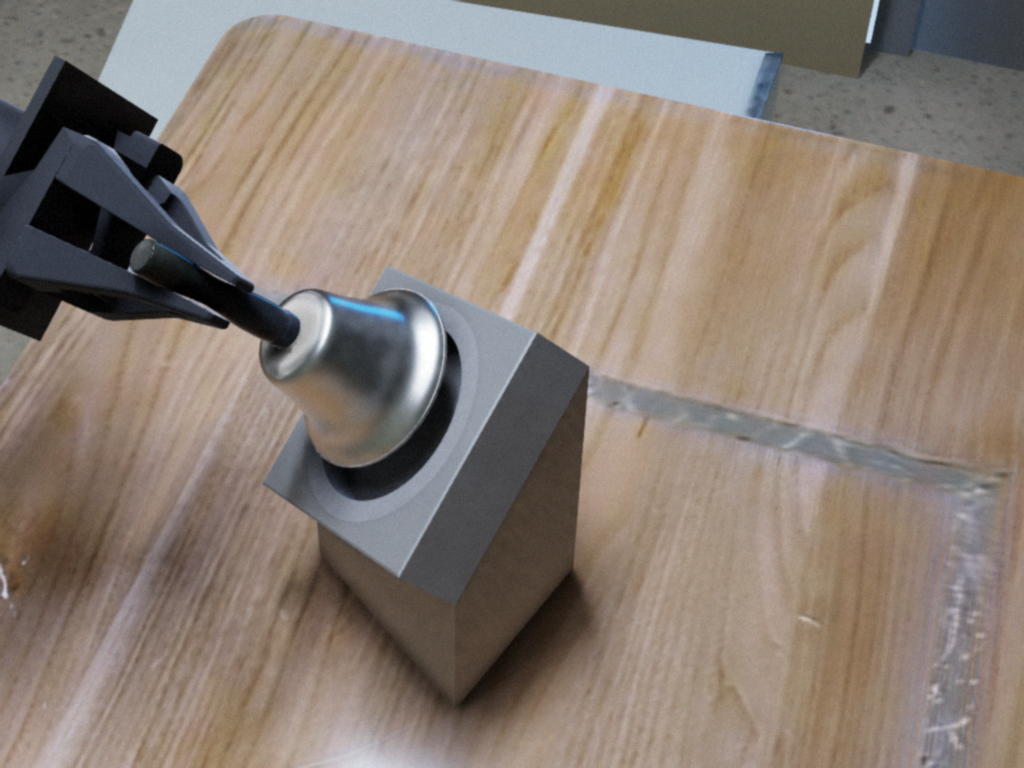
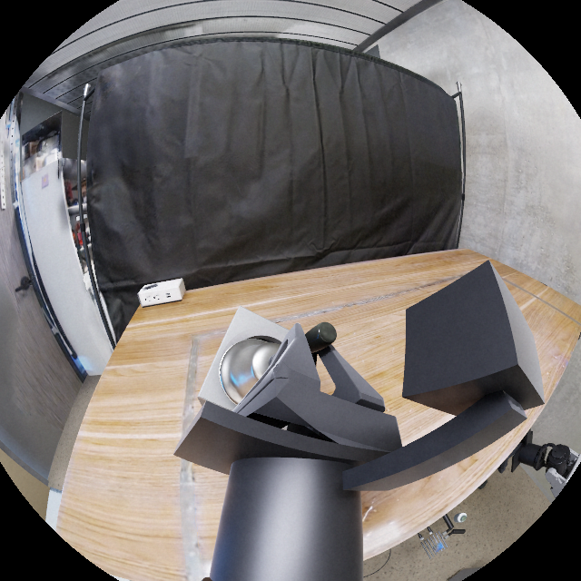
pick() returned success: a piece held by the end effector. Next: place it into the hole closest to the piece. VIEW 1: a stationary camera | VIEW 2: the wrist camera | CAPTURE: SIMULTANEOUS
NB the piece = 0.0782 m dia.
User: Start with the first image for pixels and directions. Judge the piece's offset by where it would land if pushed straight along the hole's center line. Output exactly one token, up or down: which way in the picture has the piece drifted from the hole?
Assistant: up

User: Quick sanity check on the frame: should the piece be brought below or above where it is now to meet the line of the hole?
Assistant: Below

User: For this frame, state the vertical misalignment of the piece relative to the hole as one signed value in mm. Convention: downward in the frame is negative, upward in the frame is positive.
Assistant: +8 mm

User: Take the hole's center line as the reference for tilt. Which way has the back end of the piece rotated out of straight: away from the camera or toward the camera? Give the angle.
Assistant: Toward the camera, 5°

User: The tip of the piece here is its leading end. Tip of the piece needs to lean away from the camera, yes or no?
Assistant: No

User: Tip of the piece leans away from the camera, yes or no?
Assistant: Yes

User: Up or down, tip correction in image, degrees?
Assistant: Down 2°

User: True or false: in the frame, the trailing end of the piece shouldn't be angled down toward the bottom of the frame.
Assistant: True

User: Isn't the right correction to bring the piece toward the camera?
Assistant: Yes

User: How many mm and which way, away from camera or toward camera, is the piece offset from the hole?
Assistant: 10 mm away from the camera.

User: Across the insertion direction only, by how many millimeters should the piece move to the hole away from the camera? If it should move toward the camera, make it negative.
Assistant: -10 mm
